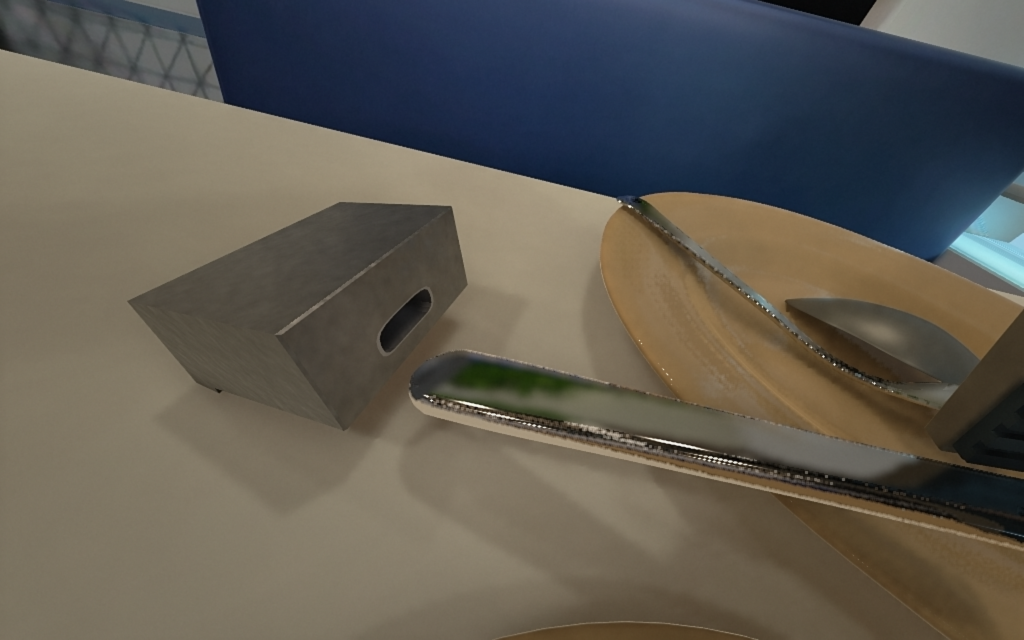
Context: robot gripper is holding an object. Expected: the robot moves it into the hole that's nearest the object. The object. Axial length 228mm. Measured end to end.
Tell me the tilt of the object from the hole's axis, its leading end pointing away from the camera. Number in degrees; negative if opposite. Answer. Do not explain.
0.8
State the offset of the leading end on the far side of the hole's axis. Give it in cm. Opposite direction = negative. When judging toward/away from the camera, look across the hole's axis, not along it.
-0.2
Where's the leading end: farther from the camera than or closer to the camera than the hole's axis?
closer
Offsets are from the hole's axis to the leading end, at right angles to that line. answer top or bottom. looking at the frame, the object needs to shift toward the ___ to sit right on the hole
top
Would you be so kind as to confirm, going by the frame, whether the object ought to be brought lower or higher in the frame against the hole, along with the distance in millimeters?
Higher, 12 mm
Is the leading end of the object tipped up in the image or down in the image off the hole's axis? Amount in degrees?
0.2 deg up
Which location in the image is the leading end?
[420, 371]
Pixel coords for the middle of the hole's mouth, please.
[408, 317]
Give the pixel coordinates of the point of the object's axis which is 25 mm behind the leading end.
[524, 396]
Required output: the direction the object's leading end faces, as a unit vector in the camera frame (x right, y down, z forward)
[-0.93, -0.15, 0.33]
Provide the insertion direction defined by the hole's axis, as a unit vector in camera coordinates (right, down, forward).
[-0.94, -0.14, 0.32]
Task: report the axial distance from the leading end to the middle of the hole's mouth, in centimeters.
0.8
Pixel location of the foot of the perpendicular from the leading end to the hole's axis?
[436, 322]
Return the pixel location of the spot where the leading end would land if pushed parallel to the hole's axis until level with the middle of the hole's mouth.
[391, 365]
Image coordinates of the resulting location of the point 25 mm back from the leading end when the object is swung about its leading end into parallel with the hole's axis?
[524, 396]
